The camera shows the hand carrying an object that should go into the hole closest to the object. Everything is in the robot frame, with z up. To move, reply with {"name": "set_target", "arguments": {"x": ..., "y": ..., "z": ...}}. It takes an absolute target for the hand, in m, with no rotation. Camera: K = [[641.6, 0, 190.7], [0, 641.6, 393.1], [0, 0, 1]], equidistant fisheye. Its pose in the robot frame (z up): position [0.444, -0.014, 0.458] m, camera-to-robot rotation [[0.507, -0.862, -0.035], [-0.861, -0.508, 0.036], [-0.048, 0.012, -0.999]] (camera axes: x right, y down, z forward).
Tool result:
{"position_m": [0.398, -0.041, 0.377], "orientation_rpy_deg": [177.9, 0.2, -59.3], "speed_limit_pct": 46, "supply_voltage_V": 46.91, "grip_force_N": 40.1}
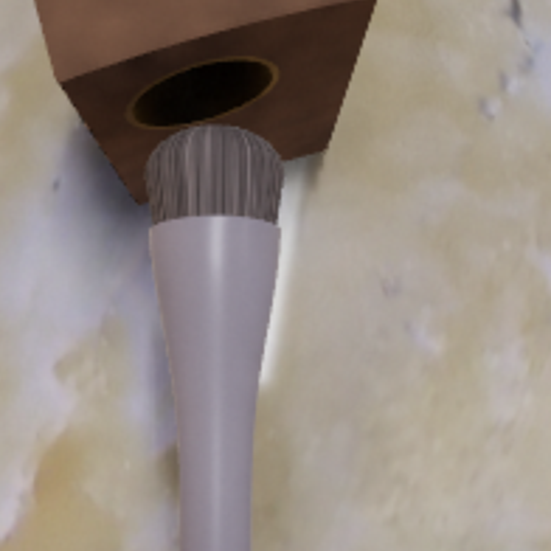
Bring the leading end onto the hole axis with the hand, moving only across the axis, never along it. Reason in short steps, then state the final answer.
Now at [0.398, -0.041, 0.377]
Move by [0.000, 0.000, -0.002]
x: 0.398 + 0.000 = 0.398
y: -0.041 + 0.000 = -0.041
z: 0.377 - 0.002 = 0.375
Answer: {"name": "set_target", "arguments": {"x": 0.398, "y": -0.041, "z": 0.375}}
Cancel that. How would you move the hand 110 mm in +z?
{"name": "set_target", "arguments": {"x": 0.398, "y": -0.041, "z": 0.487}}
